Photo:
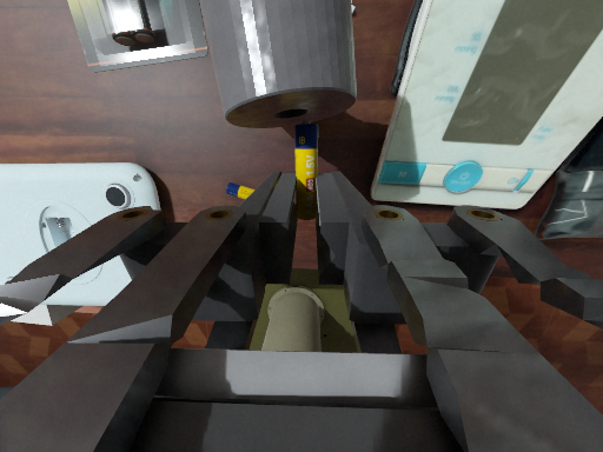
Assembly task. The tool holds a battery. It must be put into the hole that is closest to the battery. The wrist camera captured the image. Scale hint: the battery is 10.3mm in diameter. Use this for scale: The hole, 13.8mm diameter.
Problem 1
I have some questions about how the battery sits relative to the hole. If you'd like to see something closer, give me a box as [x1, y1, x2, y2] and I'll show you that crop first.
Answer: [230, 80, 350, 200]
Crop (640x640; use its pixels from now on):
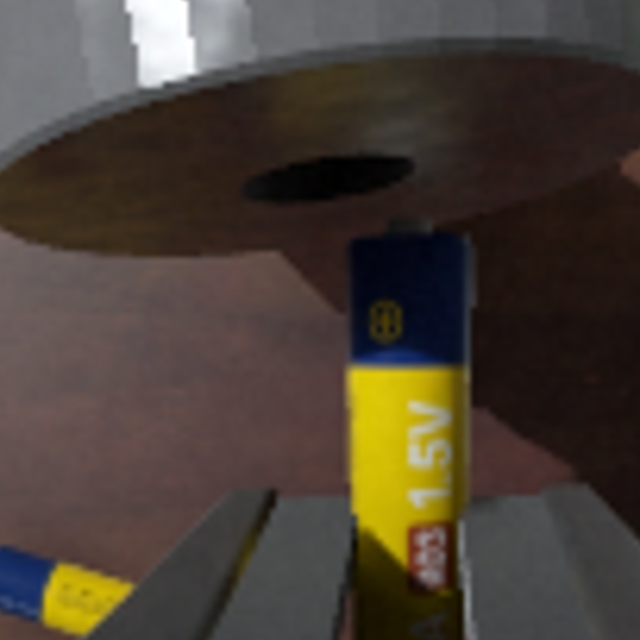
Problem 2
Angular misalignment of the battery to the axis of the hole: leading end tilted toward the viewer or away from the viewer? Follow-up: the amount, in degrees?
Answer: Toward, 7 deg
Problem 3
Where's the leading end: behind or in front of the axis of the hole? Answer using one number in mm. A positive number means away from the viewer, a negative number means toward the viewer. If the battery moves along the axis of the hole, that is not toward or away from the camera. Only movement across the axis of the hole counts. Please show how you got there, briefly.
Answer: Leading end at [409, 218], hole at [327, 180]
Gap along the axis ≈ 2.9 mm
Pushed straight in, it lands at [404, 178]
Its miss has a component of 10.4 px away from the viewer
Scale that way ≈ 3.06 px/mm
Offset = 10.4 / 3.06 = 3.4 mm
So: 3.4
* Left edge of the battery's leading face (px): [350, 218]
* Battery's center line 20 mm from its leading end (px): [409, 472]
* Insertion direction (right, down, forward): [-0.14, -0.95, -0.27]
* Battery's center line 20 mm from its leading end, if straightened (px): [439, 471]
